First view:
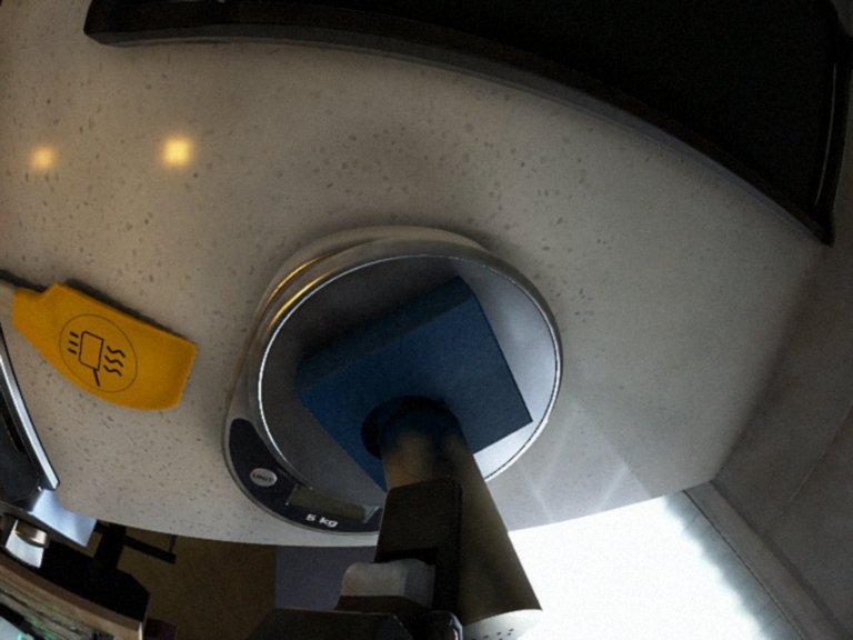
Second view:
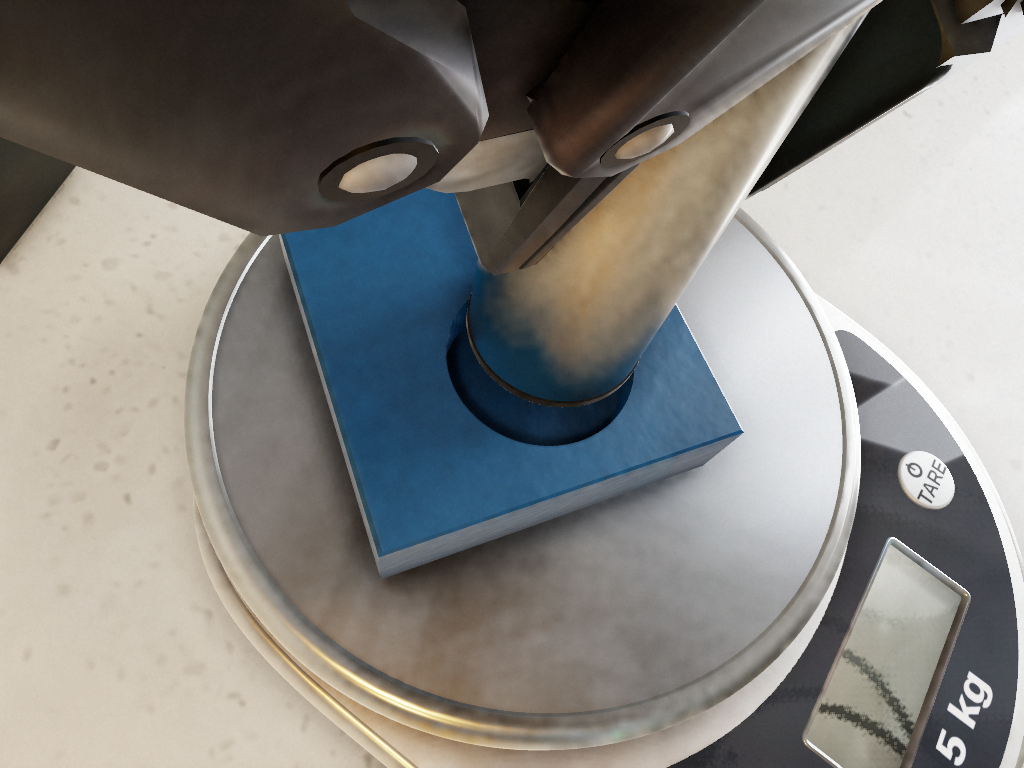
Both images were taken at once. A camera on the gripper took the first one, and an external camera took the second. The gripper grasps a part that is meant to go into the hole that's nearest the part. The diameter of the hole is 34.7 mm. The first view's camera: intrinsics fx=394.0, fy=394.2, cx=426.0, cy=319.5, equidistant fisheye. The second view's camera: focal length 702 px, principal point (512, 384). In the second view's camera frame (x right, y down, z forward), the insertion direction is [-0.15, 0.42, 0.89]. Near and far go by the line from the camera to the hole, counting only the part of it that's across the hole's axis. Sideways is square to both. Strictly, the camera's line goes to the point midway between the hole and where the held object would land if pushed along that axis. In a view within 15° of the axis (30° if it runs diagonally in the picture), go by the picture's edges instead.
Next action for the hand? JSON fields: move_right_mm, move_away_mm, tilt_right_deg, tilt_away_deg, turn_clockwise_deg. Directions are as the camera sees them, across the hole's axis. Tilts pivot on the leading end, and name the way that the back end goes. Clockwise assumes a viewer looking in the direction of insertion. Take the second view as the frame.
{"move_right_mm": -0.2, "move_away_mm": -5.3, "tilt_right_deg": 1, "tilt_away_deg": 0, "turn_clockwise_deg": 0}
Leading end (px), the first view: (420, 437)
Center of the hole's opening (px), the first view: (405, 431)
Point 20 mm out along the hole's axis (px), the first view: (415, 468)
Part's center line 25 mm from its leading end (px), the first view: (434, 484)
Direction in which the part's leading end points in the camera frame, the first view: [-0.21, -0.41, 0.89]
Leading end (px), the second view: (555, 325)
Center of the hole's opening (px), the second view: (541, 355)
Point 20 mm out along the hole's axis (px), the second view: (565, 297)
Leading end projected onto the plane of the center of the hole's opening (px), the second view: (552, 333)
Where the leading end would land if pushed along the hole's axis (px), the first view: (418, 432)
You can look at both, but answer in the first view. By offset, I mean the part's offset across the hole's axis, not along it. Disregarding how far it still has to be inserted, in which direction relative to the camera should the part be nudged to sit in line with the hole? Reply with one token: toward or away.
toward
